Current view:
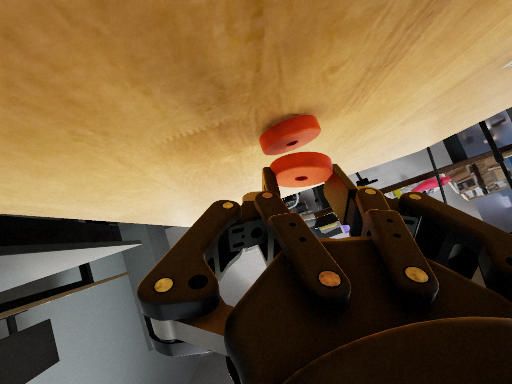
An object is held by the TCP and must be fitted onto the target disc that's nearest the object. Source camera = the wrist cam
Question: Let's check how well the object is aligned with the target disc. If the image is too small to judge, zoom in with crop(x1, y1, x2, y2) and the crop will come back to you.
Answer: crop(230, 100, 340, 210)
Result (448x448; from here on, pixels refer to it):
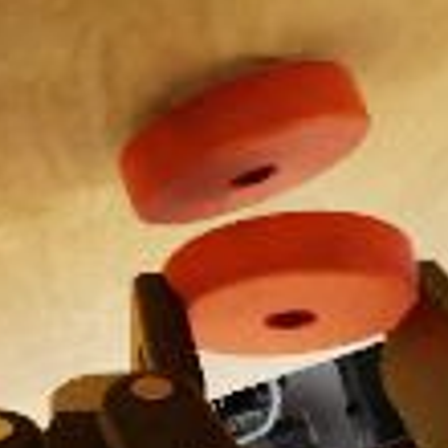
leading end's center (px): (284, 260)
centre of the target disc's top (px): (253, 177)
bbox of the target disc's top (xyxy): [137, 118, 373, 229]
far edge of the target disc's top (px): (263, 203)
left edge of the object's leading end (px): (163, 279)
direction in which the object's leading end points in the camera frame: [-0.05, -0.96, 0.29]
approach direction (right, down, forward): [-0.33, -0.94, 0.13]
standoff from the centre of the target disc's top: 13 mm
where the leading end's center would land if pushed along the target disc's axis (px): (254, 180)
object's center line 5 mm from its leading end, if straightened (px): (296, 291)

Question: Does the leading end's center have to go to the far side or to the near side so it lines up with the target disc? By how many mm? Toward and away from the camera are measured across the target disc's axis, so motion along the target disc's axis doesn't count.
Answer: Unclear from this view: somewhere between 10 mm to the near side and 1 mm to the far side. I'd look again from closer, or from another side.

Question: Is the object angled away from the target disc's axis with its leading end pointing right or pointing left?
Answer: right

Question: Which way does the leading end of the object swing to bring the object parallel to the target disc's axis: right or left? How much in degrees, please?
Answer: 13 degrees left

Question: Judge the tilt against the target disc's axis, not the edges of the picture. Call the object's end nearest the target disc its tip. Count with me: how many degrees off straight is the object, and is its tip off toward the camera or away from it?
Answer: 13 degrees, away from the camera.

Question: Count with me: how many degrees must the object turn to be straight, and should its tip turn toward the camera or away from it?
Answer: 13 degrees, toward the camera.
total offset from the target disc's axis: 2 mm
